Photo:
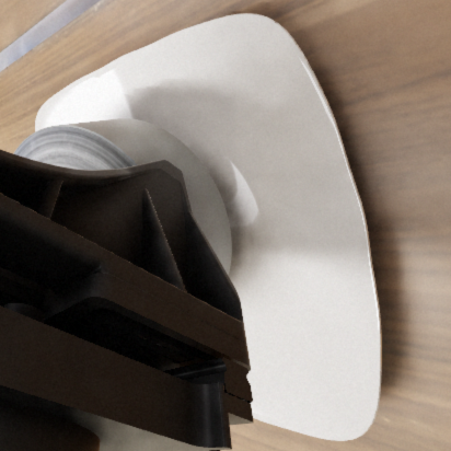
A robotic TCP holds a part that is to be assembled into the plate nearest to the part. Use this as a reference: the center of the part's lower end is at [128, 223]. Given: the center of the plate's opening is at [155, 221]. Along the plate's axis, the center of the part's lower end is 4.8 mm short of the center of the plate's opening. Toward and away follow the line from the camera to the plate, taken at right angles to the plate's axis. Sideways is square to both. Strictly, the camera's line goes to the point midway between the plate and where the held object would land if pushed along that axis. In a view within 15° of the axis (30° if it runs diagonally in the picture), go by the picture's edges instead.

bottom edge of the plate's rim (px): [232, 399]
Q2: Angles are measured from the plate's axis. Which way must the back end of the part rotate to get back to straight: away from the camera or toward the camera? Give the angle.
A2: Away from the camera, 1.7°
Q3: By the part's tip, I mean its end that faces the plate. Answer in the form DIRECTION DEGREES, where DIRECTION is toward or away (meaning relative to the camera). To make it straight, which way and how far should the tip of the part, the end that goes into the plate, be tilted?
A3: toward 1.7
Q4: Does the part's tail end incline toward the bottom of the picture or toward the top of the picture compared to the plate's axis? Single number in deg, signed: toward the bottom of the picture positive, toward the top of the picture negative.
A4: 3.1
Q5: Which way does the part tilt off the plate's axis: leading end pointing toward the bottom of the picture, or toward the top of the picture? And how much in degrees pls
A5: 3.1° up
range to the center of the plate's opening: 21.6 cm
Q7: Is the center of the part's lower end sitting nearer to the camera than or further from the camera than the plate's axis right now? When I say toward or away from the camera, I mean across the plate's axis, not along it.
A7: further
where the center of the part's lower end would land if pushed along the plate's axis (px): [133, 221]
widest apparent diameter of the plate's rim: 362 px
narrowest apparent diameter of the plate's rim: 281 px
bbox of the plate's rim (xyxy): [52, 51, 357, 397]
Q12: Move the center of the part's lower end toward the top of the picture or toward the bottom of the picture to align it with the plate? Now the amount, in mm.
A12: 5.8 mm down
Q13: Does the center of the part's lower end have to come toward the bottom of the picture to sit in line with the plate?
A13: yes
